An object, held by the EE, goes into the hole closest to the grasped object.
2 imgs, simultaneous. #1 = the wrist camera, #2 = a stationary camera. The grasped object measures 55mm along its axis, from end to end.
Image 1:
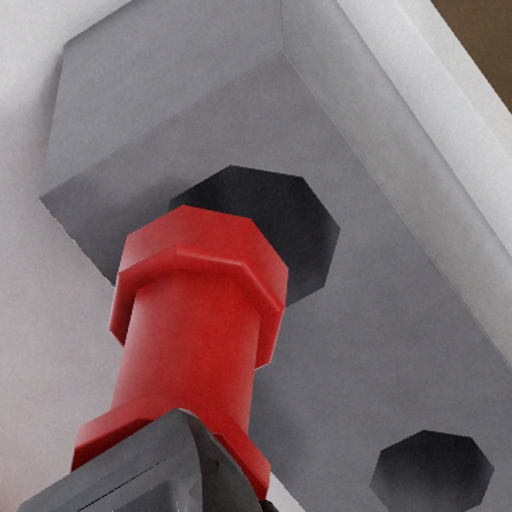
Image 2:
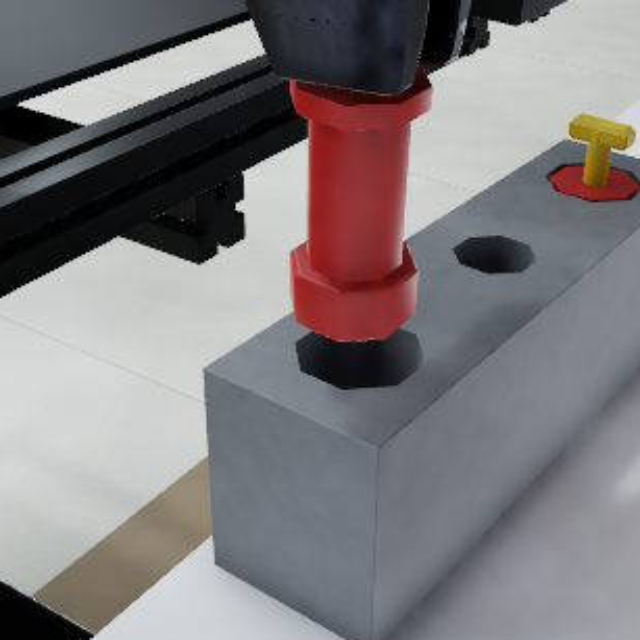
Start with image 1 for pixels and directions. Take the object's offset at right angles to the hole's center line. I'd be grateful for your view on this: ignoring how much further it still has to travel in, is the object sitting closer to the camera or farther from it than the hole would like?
closer
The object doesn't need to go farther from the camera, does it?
Yes, it does.
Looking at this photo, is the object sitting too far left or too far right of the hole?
It's sitting too far left.
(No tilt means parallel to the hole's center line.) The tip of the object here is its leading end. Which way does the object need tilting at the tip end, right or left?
Left
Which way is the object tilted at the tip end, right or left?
Right
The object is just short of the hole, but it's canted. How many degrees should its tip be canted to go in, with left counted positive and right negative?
+5°
